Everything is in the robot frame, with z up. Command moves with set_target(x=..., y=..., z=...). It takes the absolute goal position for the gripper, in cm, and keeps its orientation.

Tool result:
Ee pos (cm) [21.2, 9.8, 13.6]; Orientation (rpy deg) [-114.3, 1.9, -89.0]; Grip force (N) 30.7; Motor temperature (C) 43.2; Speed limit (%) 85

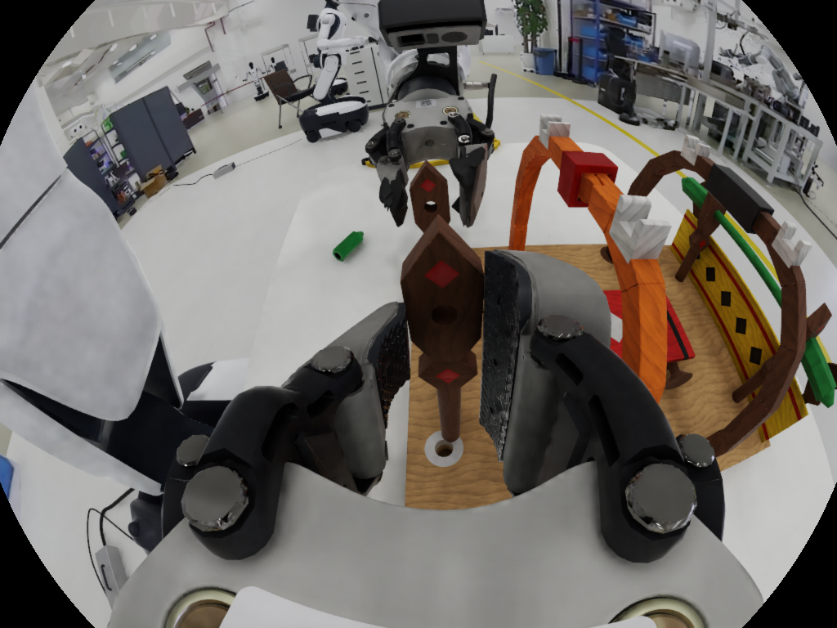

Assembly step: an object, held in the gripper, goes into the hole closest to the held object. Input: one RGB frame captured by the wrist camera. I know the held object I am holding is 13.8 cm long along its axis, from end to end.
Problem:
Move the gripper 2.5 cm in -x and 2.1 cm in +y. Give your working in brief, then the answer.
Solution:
Now at [21.2, 9.8, 13.6]
Move by [-2.5, 2.1, 0.0]
x: 21.2 - 2.5 = 18.7
y: 9.8 + 2.1 = 11.9
z: 13.6 + 0.0 = 13.6
So: set_target(x=18.7, y=11.9, z=13.6)
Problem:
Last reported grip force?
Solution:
30.7 N
